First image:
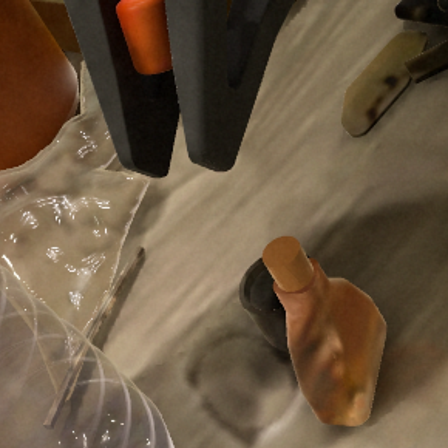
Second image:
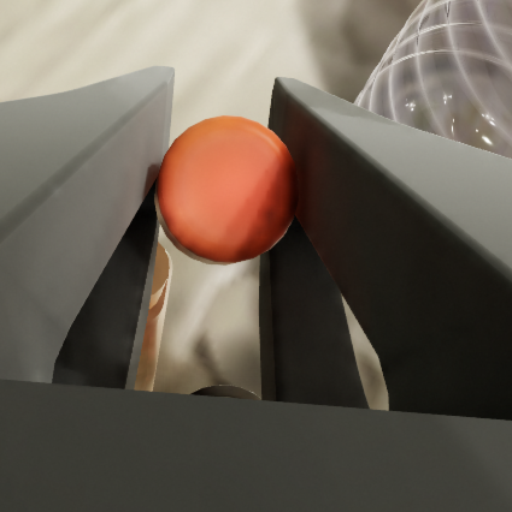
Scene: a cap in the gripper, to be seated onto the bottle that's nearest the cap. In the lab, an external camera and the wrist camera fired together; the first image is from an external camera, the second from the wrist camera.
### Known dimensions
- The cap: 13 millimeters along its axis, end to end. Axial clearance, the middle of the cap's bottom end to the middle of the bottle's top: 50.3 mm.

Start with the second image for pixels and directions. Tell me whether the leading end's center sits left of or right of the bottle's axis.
Right

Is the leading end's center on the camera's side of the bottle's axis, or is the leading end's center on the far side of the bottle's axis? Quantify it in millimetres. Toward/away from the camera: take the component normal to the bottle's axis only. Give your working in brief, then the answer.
The second image: leading end at (219, 196), bottle at (138, 266)
The first image: leading end at (167, 63), bottle at (280, 251)
Let g be the gap along the axis, d the offset away from the second image's camera, and s the offset to the right in the second image
s ≈ 6.3 mm
In the second image it looks 8.1 mm out along the axis: 0.28 g + 0.96 d - 0.08 s = 8.1
In the first image it looks 42.5 mm out along the axis: 0.73 g - 0.47 d + 0.5 s = 42.5
Solving: g = 50.2 mm, d = -5.7 mm
Final answer: Camera's side, 5.7 mm

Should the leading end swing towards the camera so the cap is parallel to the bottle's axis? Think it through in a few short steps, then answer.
Leading end at (219, 196)
10 mm back along its center line: (226, 188)
If it were straight, that would be at (237, 155)
The difference has a component of 33.0 px towards the camera
At about 10.83 px/mm, that's 33.0 / 10.83 = 3.0 mm
Its rear end leans asin(3.0 / 10) = 17° that way, so its leading end points away from the camera
Final answer: Yes
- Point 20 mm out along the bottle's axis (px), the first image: (245, 192)
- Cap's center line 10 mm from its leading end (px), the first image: (150, 12)
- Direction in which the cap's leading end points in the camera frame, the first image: [0.29, 0.81, 0.51]
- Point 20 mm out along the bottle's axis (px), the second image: (150, 220)
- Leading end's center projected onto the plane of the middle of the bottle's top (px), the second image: (164, 322)
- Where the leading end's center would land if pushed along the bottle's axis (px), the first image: (268, 229)

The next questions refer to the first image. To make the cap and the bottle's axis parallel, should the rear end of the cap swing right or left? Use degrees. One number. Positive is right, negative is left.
-13

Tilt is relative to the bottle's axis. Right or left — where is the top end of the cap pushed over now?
It is pushed over to the right.
